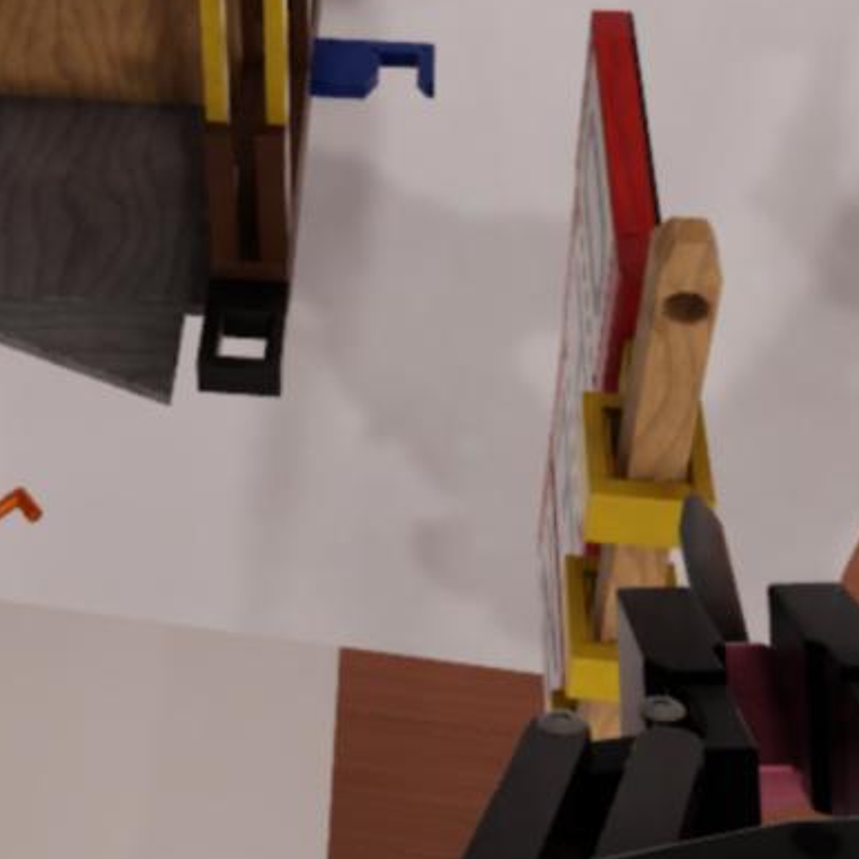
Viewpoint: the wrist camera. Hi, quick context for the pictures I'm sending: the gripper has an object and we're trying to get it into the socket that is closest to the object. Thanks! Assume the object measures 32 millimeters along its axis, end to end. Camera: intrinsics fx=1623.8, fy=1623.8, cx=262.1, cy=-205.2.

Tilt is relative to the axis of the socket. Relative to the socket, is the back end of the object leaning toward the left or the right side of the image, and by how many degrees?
Toward the right side, 4.6 degrees
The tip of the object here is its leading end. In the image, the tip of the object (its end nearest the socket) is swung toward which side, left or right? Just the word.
left
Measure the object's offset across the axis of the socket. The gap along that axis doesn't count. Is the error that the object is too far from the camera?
No
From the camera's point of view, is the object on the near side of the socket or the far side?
The near side.
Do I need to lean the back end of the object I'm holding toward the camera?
Yes.
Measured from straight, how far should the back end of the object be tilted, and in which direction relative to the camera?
9.3°, toward the camera
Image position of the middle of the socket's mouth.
[685, 308]
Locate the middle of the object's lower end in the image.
[692, 496]
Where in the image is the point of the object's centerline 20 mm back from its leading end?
[731, 673]
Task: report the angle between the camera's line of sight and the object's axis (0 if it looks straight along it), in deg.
65.5 degrees
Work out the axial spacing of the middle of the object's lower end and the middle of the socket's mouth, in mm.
35.3 mm
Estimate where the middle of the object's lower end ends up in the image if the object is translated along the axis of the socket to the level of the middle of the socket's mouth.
[661, 266]
